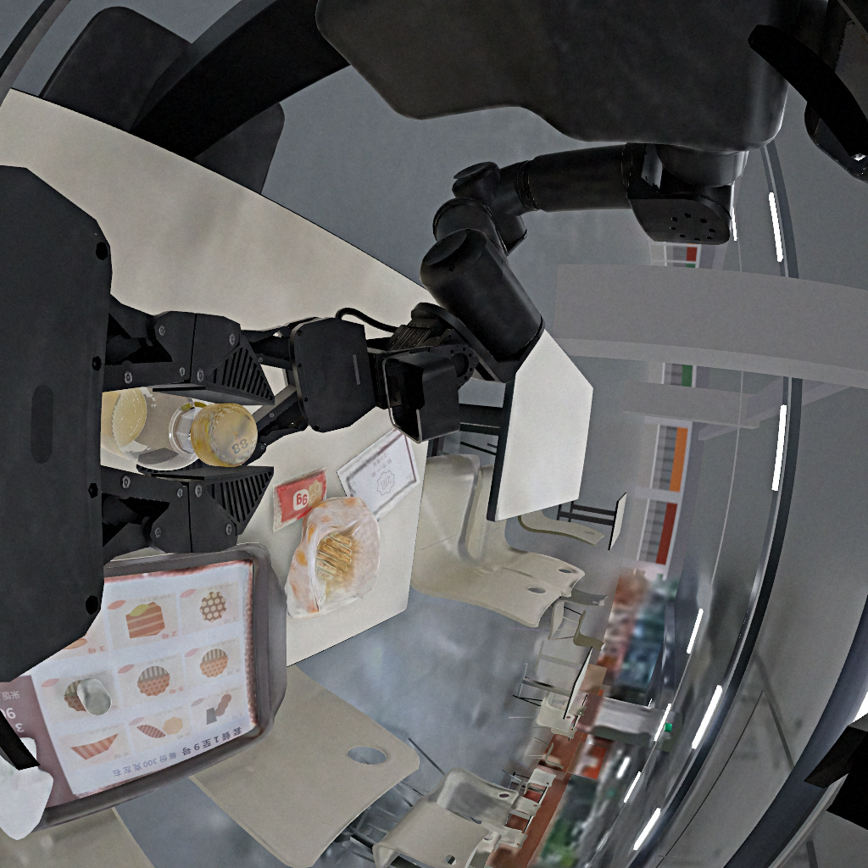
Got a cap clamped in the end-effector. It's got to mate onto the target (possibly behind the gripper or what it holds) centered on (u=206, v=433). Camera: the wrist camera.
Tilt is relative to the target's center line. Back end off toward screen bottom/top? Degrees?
Toward screen top, 5°

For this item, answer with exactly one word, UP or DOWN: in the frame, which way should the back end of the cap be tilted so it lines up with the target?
DOWN

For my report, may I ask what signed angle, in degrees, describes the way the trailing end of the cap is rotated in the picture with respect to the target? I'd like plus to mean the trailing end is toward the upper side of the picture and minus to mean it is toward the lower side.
+5°

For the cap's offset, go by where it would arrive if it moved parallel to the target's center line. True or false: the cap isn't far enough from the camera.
True

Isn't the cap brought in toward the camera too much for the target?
Yes

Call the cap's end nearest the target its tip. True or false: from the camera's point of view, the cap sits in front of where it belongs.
True
